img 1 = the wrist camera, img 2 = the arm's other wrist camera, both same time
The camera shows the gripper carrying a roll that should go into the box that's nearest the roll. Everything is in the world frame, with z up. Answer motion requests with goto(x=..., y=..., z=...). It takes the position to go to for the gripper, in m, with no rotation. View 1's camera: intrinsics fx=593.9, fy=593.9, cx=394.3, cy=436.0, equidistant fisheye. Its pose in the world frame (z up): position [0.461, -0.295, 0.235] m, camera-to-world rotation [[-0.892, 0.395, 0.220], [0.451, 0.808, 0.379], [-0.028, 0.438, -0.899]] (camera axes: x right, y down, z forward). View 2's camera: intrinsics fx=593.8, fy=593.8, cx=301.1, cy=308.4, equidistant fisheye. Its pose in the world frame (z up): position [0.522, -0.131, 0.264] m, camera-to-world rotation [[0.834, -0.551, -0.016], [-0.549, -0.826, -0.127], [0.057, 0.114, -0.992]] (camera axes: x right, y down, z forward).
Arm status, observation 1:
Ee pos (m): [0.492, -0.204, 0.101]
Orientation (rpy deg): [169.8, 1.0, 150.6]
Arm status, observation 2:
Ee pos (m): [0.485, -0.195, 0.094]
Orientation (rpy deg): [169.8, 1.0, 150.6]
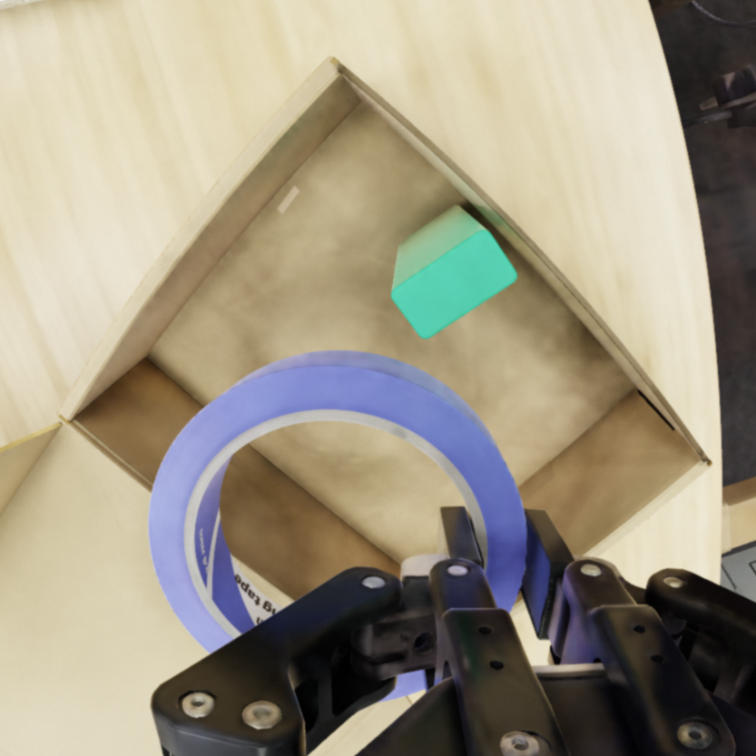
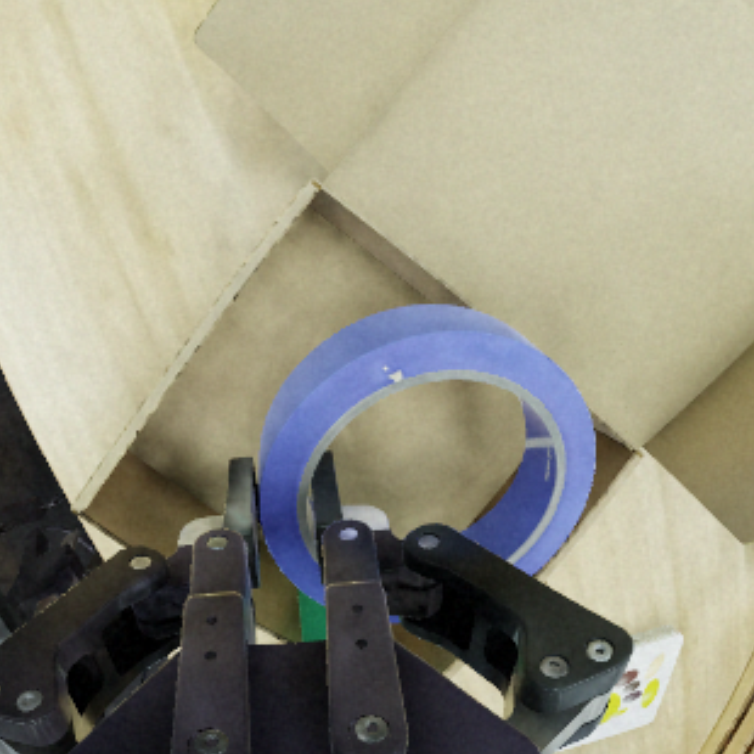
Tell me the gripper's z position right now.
0.094 m

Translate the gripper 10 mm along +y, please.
goto(x=0.485, y=-0.185, z=0.094)

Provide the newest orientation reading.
[169.8, 1.0, 150.6]
